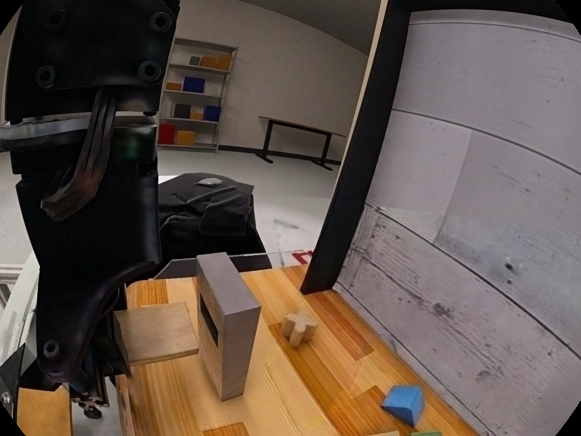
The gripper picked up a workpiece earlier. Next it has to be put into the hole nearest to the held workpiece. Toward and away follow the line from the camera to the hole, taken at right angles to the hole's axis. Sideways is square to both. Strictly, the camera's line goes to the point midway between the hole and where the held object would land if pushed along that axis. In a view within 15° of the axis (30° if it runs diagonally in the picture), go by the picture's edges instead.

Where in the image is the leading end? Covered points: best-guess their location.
(191, 327)

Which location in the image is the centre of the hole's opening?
(208, 319)

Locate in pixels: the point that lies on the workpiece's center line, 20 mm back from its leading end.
(158, 333)

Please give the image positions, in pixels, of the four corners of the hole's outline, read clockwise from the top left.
(200, 292), (218, 331), (217, 348), (200, 310)

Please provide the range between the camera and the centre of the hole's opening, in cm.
14.1 cm

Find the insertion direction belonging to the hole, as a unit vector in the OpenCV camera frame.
[0.81, -0.05, 0.59]

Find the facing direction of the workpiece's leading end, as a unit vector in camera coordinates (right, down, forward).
[0.81, -0.05, 0.59]

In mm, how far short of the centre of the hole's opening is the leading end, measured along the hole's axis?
10.1 mm

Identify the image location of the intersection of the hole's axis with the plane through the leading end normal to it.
(191, 323)

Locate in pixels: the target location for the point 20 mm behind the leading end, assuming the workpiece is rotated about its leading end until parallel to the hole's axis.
(158, 333)

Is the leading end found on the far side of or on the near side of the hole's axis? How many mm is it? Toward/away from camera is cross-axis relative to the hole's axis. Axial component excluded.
Unclear from this view: probably between 6.0 mm to the near side and 6.0 mm to the far side. I'd look again from closer, or from another side.

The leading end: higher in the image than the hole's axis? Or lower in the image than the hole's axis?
lower

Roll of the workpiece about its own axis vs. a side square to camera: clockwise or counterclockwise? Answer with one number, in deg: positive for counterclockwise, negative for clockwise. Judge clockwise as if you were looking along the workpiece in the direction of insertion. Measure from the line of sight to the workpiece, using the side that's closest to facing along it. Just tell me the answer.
+17.0

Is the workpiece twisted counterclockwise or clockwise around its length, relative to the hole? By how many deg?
20.6 deg clockwise

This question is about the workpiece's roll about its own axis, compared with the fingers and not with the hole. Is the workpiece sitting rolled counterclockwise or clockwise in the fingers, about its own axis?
clockwise

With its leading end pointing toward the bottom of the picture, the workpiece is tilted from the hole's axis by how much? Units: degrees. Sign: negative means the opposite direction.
+0.1

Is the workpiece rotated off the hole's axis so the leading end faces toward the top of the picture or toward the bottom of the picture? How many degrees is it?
0.1 deg down

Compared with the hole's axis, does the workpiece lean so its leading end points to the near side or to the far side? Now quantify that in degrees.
0.2 deg to the far side

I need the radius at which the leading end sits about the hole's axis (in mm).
4.6
